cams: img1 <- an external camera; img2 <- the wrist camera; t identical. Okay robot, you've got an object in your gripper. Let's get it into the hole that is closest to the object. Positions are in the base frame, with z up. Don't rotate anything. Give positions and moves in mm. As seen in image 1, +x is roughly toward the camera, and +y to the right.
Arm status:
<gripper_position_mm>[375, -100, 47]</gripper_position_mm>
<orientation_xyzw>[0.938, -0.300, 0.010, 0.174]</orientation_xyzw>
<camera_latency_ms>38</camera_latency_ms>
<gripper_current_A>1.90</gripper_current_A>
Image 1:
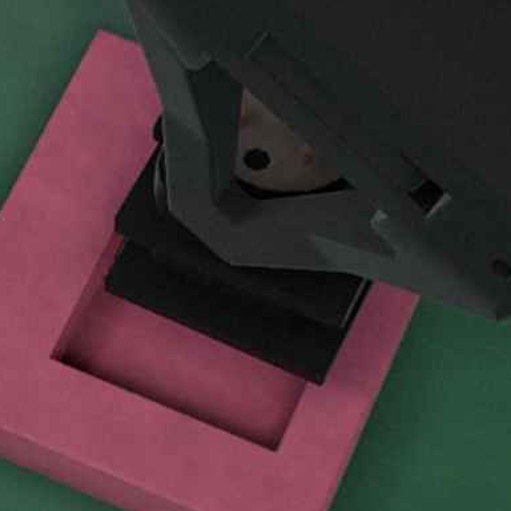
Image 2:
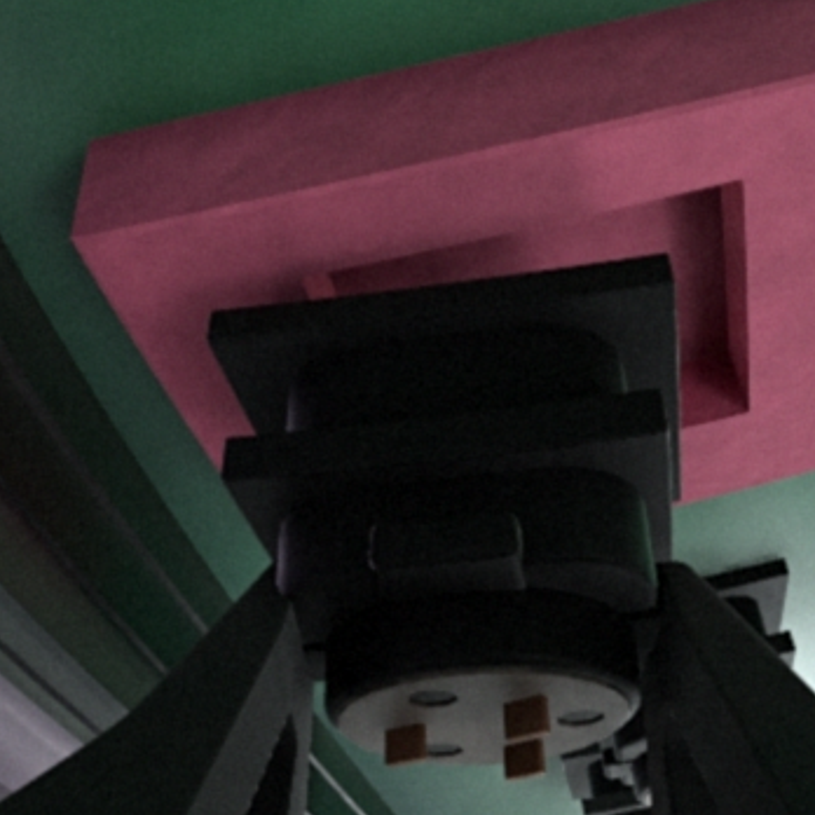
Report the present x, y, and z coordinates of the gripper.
[375, -100, 47]
